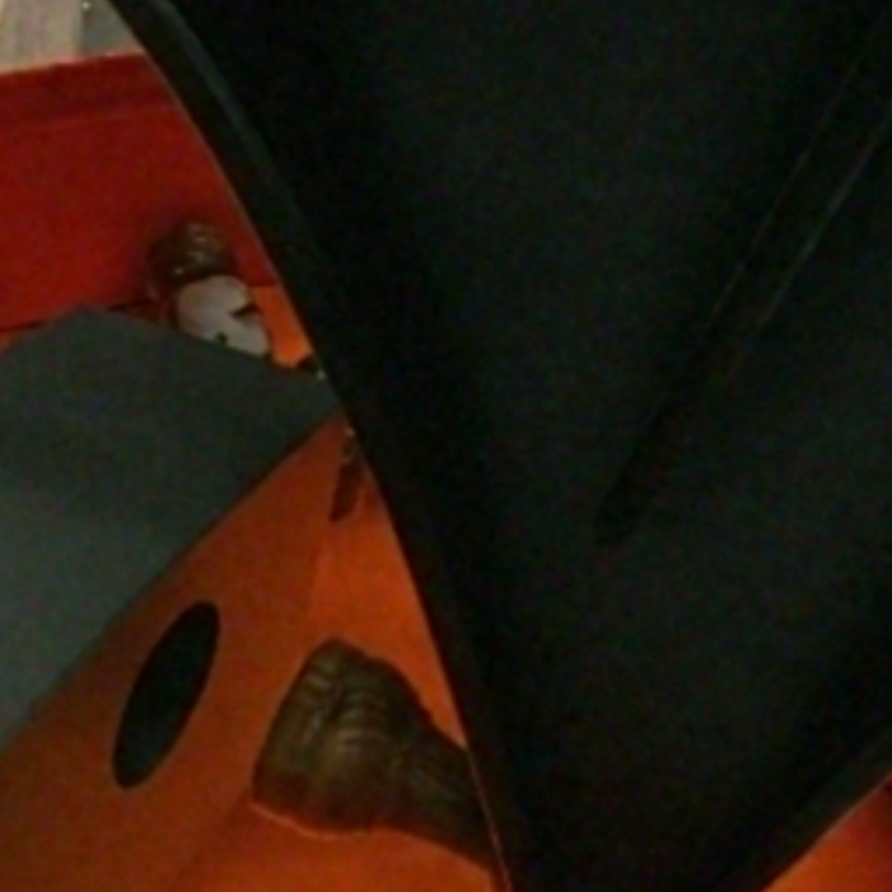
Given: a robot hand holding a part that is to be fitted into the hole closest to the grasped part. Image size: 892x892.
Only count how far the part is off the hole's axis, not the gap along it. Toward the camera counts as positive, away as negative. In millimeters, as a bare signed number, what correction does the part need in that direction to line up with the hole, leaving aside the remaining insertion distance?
3
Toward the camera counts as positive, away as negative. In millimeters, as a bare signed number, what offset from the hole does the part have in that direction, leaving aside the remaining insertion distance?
-3
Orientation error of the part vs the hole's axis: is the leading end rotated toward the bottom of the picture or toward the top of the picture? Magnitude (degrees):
0.4° up
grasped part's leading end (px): (292, 721)
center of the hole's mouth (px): (168, 695)
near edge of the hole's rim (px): (135, 682)
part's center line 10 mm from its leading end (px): (393, 770)
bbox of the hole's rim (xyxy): [112, 600, 219, 789]
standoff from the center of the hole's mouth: 10 mm
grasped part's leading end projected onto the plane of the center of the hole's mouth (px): (191, 674)
